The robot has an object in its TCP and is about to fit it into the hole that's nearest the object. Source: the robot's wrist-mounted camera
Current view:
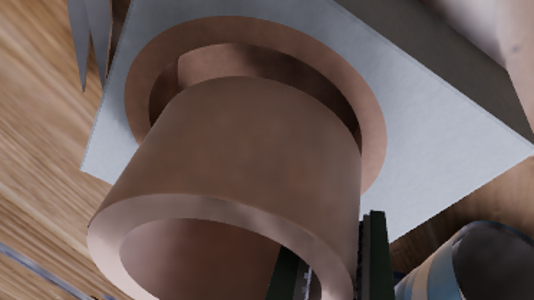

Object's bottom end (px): [259, 163]
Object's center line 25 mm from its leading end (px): [242, 214]
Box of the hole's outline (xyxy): [148, 43, 361, 209]
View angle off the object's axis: 47 degrees
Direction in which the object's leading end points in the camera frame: [0.13, -0.69, 0.71]
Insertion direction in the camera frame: [0.13, -0.70, 0.71]
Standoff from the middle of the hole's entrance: 4.2 mm
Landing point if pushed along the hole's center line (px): [261, 156]
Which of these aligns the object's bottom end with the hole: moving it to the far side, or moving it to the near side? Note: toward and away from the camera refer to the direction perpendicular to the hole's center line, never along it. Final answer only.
Near side
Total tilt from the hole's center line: 0 degrees
